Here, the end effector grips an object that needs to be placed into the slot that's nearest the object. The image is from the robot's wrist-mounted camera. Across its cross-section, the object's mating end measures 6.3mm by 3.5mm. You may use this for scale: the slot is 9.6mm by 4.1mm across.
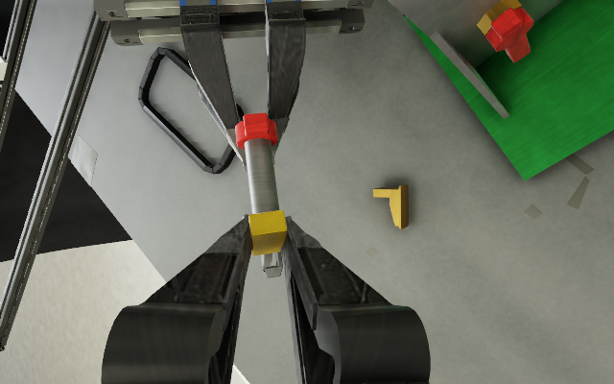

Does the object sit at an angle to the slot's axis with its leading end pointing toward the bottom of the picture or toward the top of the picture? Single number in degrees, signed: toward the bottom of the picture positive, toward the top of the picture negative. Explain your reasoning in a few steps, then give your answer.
Leading end at (265, 262)
30 mm back along its center line: (267, 240)
If it were straight, that would be at (266, 258)
The difference has a component of 18.0 px toward the top of the picture
At about 2.72 px/mm, that's 18.0 / 2.72 = 6.6 mm
Its tail end leans asin(6.6 / 30) = 13° that way, so its leading end points toward the bottom of the picture
Answer: 13

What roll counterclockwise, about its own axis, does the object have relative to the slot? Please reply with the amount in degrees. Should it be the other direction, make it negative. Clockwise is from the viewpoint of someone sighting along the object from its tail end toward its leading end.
2

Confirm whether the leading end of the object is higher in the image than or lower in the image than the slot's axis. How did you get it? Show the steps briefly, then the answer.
Leading end at (265, 262), slot at (271, 255)
Gap along the axis ≈ 4.0 mm
Pushed straight in, it lands at (265, 263)
Its miss has a component of 8.4 px toward the bottom of the picture
Scale that way ≈ 2.25 px/mm
Offset = 8.4 / 2.25 = 3.7 mm
Answer: Lower

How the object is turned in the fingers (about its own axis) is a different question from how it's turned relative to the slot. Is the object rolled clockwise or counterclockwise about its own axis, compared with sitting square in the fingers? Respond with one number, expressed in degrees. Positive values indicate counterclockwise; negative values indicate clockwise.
10

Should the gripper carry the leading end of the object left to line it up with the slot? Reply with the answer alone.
No

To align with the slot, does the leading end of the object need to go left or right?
Right
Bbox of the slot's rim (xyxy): [265, 243, 277, 267]
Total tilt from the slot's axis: 13 deg
